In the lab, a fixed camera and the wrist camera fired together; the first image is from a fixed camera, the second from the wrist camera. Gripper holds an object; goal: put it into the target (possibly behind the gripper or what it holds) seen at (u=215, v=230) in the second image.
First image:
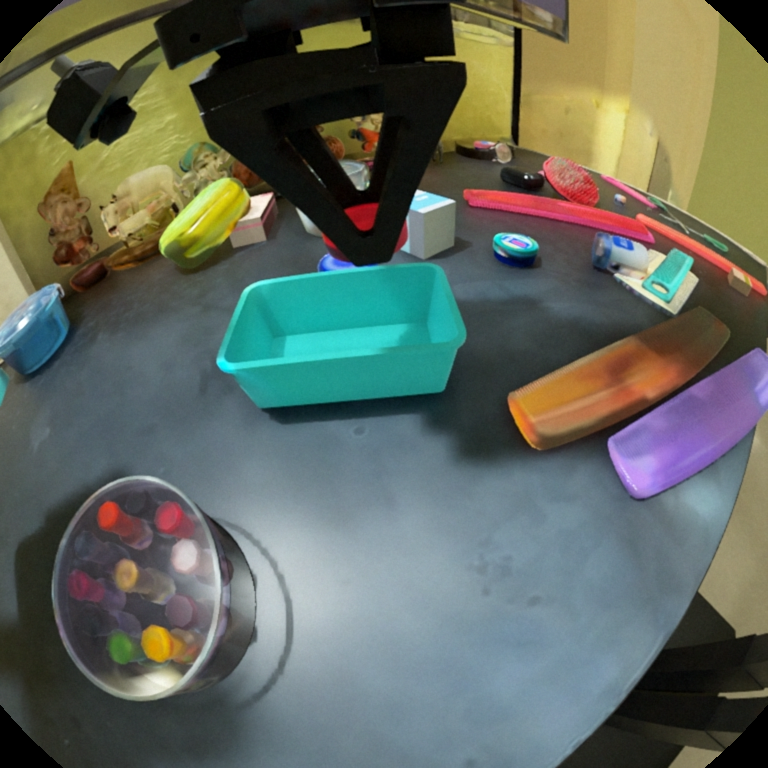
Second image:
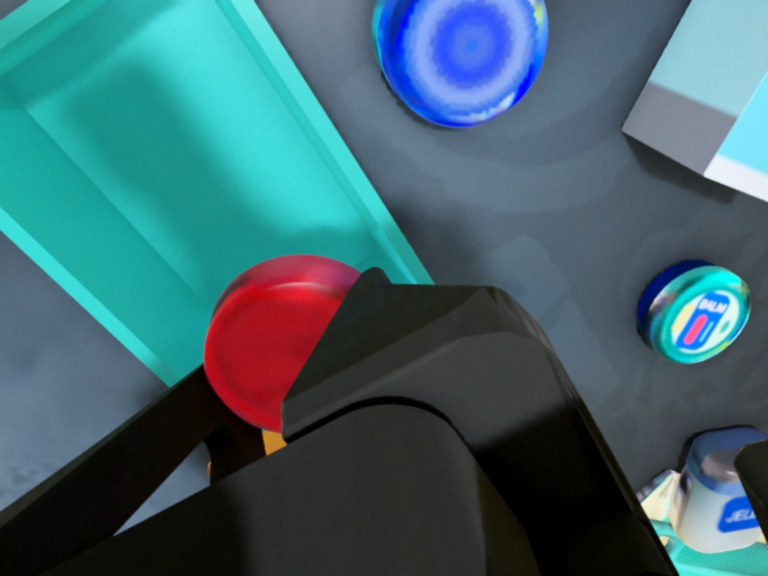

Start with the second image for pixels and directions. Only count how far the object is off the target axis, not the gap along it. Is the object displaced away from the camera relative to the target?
Yes
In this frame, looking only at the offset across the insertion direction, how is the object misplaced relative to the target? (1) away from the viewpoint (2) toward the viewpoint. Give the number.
1
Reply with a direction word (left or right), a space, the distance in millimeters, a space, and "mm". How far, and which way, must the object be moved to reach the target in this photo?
left 14.6 mm
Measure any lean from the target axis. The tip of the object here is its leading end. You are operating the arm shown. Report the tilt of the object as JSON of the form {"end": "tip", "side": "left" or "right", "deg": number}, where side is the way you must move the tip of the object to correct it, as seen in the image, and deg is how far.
{"end": "tip", "side": "left", "deg": 7.2}
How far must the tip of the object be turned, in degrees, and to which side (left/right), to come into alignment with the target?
7.2 degrees, left
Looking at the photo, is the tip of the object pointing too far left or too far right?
It's pointing too far right.
